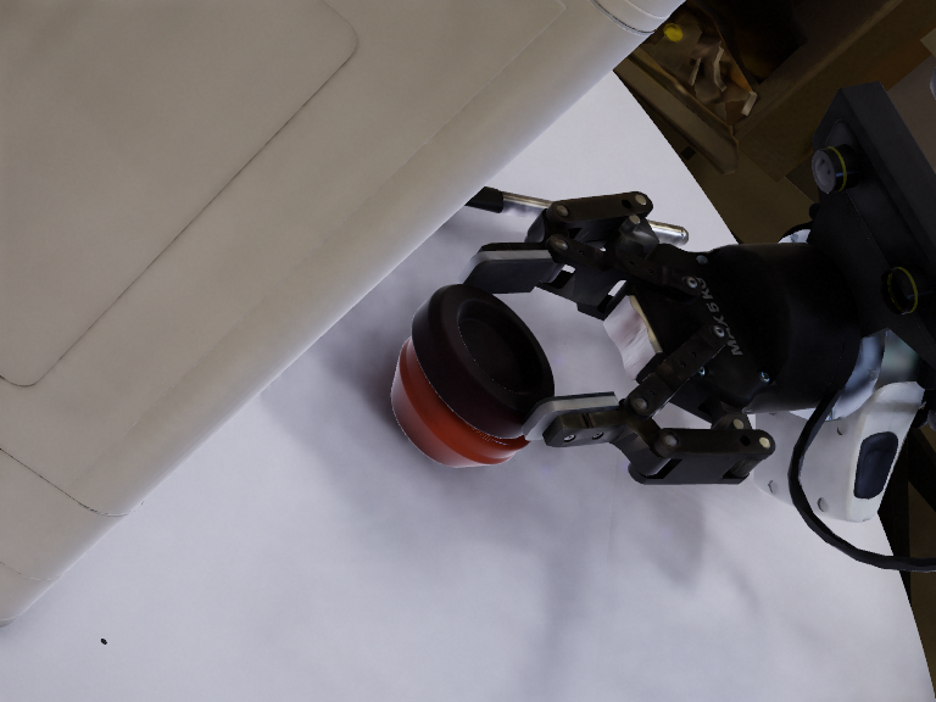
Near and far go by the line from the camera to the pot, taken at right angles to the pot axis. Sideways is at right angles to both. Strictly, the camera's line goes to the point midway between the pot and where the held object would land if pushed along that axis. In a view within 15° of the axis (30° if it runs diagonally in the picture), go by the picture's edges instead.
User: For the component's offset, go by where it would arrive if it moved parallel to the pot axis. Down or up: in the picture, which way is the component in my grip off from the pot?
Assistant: up
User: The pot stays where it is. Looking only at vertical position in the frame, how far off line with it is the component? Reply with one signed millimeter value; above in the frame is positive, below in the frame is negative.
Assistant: +5.3 mm
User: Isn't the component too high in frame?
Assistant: Yes
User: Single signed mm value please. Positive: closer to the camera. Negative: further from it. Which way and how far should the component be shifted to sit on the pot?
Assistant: -10.6
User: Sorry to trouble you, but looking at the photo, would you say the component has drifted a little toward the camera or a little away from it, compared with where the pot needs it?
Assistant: toward
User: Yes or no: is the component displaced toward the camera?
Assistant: Yes
